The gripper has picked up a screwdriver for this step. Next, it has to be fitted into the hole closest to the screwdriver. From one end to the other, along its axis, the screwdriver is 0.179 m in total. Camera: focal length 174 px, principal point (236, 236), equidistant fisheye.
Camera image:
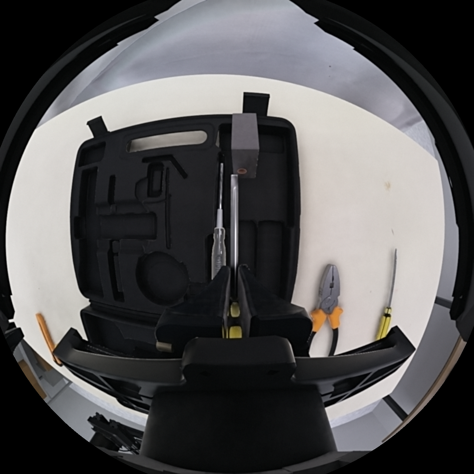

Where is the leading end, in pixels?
(234, 175)
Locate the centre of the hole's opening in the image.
(242, 171)
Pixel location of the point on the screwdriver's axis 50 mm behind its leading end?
(234, 243)
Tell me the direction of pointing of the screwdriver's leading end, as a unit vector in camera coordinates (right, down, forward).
[0.00, -1.00, 0.03]
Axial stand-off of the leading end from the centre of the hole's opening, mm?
0.5 mm
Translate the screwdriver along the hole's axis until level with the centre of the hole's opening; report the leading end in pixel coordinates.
(234, 174)
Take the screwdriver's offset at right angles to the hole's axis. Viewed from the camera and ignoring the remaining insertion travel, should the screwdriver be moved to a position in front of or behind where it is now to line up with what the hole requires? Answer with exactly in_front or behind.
in_front
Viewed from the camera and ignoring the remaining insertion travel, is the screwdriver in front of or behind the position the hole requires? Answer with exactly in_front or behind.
behind
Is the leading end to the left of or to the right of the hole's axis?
Left
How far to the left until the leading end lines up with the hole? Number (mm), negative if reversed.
-5.4
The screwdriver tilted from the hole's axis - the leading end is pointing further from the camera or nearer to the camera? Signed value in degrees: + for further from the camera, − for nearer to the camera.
-10
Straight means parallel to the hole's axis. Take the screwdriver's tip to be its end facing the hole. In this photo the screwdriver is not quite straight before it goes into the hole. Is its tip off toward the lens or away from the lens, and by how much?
Toward the lens, 10°
